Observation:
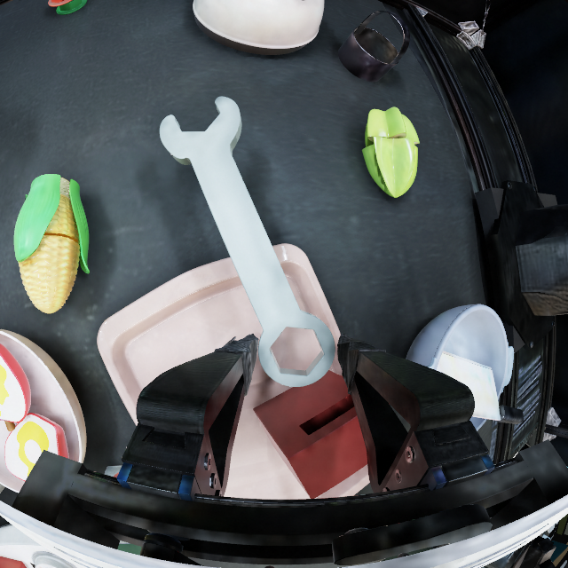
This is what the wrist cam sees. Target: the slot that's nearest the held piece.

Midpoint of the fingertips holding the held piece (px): (296, 341)
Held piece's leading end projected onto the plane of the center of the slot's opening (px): (326, 415)
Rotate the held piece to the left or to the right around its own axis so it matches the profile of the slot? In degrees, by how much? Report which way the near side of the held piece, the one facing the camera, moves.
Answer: Right, 17°
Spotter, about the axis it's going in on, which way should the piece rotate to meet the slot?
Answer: Counterclockwise
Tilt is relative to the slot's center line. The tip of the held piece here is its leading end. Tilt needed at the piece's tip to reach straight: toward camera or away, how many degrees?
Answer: Away, 3°
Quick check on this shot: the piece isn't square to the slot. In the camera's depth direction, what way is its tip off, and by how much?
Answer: Toward the camera, 3°
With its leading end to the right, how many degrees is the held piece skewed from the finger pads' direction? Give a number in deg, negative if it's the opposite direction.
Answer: 26
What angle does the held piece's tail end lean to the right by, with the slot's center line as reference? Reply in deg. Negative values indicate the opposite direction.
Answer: -1
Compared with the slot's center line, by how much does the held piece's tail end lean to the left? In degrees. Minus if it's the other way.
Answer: 1
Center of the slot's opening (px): (332, 412)
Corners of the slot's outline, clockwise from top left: (298, 425), (353, 391), (366, 398), (308, 435)
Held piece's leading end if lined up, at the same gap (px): (317, 377)
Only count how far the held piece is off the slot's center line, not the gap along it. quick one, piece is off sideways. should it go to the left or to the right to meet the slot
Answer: to the right
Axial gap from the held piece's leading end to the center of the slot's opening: 23.2 mm
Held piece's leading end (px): (311, 380)
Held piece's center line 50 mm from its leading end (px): (270, 291)
